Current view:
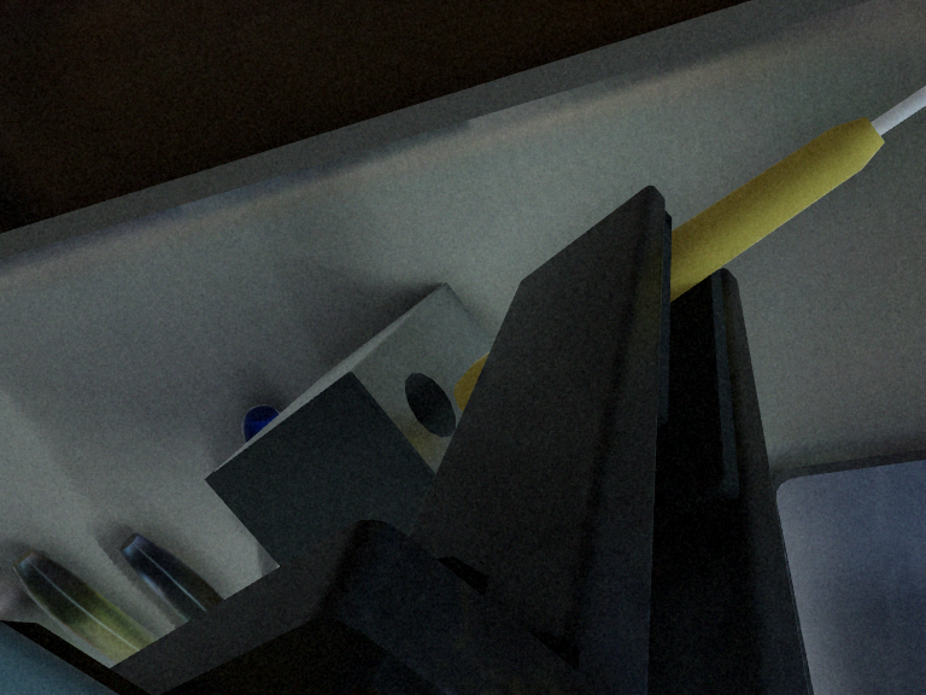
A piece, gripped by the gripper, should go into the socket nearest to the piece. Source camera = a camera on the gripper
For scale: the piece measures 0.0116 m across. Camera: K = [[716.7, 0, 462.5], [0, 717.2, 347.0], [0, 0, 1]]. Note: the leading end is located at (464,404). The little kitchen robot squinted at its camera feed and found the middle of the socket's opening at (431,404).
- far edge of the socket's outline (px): (446,394)
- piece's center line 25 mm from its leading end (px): (555,342)
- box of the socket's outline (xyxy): [405, 373, 455, 436]
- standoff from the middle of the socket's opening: 4.2 mm
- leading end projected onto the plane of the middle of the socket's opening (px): (449,414)
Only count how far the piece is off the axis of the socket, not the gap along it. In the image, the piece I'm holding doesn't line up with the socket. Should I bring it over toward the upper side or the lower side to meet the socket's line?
upper
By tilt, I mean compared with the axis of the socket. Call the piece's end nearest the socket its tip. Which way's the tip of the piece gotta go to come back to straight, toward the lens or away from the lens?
Toward
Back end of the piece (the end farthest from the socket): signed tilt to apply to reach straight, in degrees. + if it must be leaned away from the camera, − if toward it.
7°
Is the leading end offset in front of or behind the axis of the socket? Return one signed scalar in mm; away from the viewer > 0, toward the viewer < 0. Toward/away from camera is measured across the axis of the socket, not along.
3.9
